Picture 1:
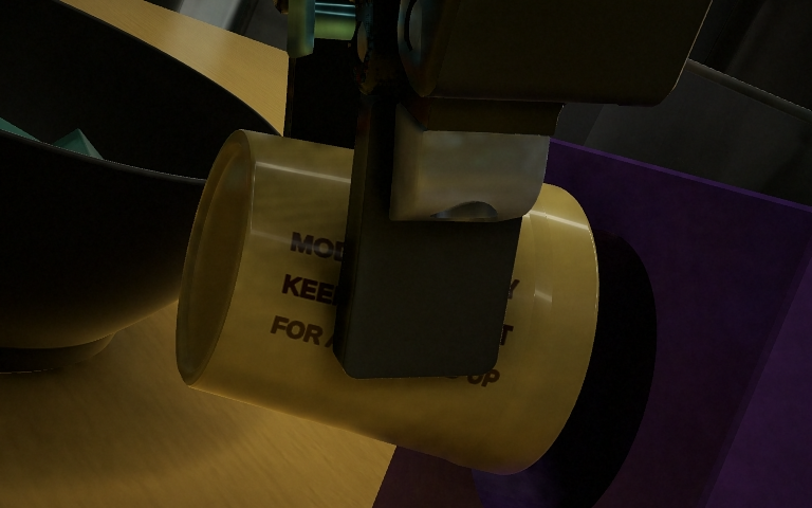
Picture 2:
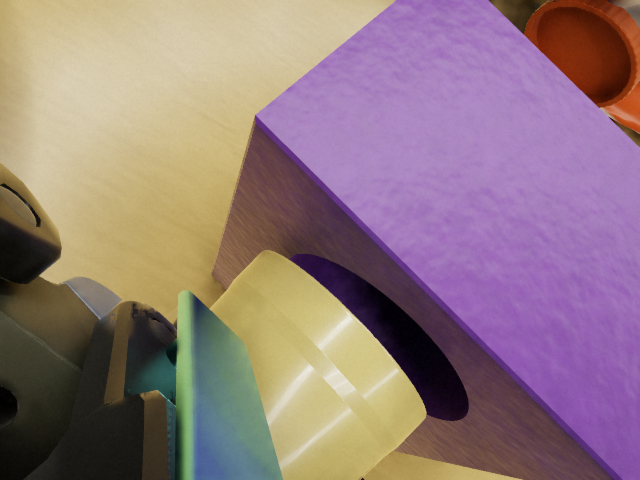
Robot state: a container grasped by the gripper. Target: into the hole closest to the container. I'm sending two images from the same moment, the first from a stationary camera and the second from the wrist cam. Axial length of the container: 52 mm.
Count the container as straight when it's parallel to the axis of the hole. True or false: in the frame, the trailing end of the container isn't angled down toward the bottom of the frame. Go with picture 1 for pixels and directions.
False
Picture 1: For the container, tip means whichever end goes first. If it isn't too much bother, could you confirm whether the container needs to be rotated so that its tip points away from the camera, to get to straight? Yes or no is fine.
Yes
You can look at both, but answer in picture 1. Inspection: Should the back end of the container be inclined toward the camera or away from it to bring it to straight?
The back end should be inclined 3° toward the camera.
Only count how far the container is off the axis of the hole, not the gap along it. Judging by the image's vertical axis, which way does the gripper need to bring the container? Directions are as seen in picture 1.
Down
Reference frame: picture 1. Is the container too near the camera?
No
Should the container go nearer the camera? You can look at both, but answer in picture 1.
Yes
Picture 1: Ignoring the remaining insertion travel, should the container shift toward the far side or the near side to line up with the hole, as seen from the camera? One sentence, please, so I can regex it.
It should shift toward the near side.
